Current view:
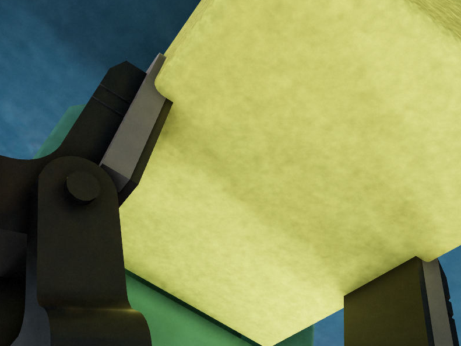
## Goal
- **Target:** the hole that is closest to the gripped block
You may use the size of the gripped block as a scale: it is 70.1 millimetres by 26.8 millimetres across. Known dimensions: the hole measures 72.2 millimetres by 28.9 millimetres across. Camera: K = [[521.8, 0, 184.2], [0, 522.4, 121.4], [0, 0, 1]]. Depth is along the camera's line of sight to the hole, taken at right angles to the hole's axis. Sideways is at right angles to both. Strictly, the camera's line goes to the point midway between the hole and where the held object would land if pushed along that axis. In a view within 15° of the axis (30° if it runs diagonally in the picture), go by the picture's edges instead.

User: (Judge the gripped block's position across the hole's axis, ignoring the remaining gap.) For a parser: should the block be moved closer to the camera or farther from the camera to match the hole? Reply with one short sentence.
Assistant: It should be moved farther from the camera.

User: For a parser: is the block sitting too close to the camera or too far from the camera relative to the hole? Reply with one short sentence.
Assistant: It is too close to the camera.
